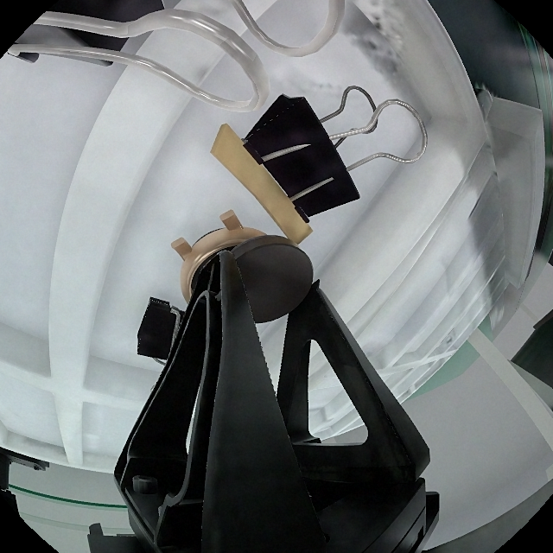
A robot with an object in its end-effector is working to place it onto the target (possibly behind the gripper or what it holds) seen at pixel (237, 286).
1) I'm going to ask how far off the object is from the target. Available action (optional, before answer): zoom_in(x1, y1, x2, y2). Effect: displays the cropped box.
zoom_in(120, 140, 400, 420)
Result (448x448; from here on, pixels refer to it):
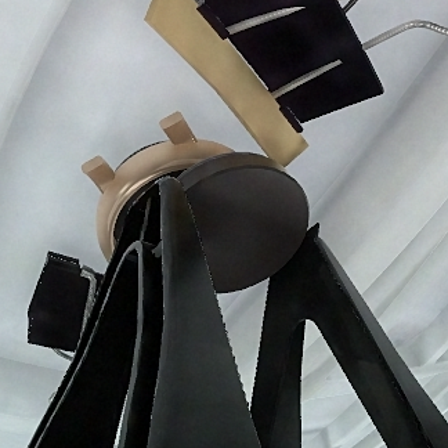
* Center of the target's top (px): (187,234)
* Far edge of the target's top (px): (213,285)
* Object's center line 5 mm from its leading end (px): (235,232)
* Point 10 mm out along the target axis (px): (198,263)
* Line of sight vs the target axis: 40°
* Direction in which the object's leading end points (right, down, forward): [-0.35, -0.58, 0.74]
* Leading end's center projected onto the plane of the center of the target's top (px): (225,214)
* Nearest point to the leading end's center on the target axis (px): (189,239)
